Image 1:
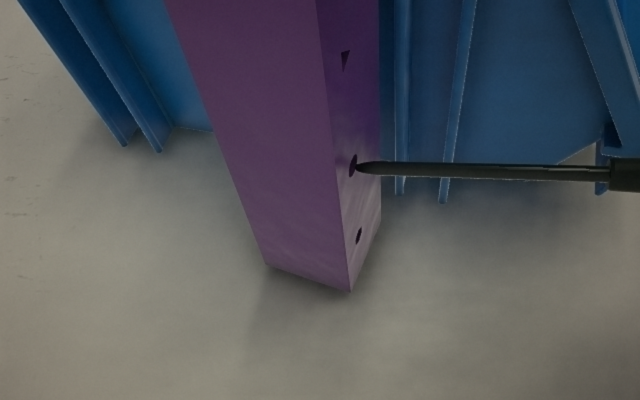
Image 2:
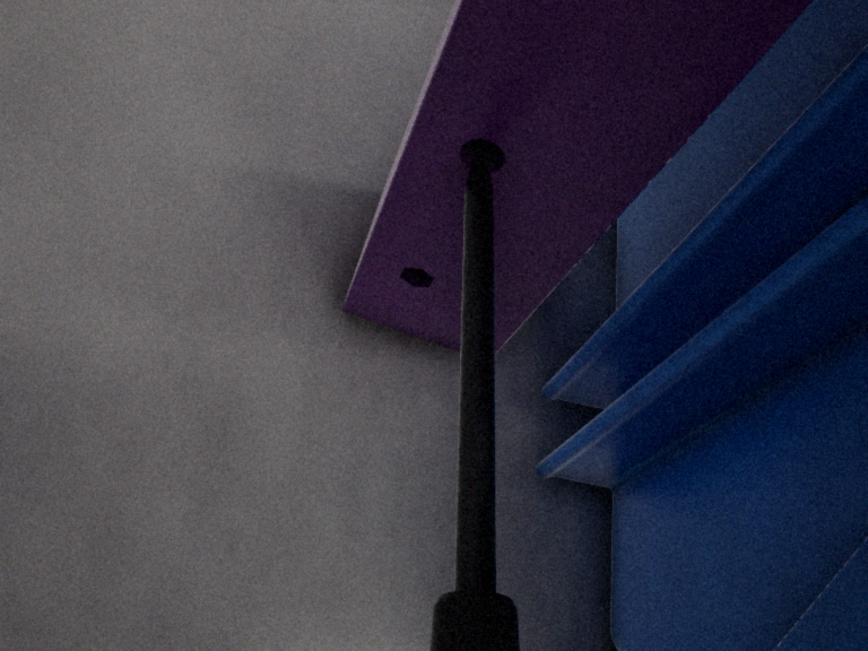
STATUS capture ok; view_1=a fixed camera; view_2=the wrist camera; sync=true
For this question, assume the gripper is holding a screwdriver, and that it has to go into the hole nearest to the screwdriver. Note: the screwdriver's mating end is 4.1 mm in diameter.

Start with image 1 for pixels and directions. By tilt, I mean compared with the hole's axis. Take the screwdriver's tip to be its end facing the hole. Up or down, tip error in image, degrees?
Down 12°
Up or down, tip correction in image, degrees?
Up 12°
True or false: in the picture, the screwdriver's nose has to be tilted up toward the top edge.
True
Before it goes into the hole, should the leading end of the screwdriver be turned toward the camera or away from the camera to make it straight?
toward
